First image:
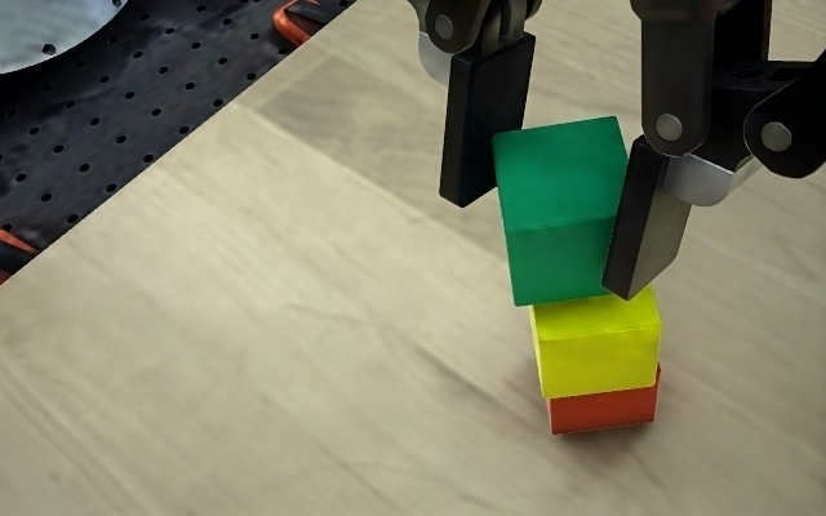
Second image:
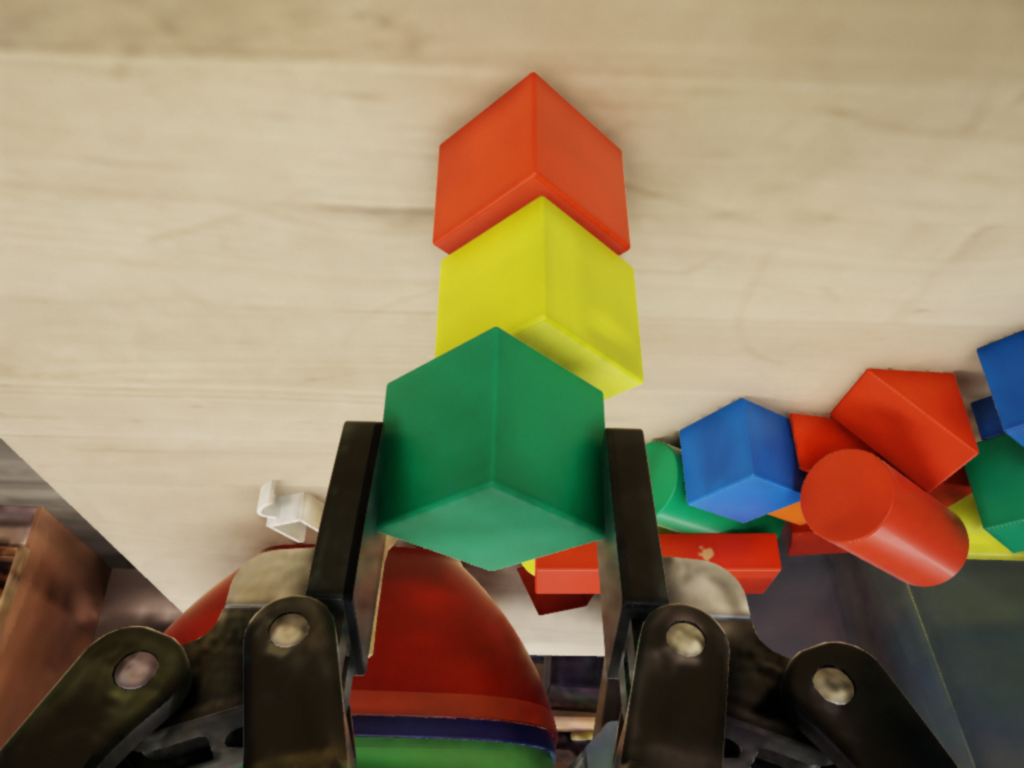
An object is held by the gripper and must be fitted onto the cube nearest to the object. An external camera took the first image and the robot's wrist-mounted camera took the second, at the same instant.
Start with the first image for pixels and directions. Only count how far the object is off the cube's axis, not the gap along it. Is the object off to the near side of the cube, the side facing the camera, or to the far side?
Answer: far
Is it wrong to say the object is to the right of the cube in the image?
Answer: Yes
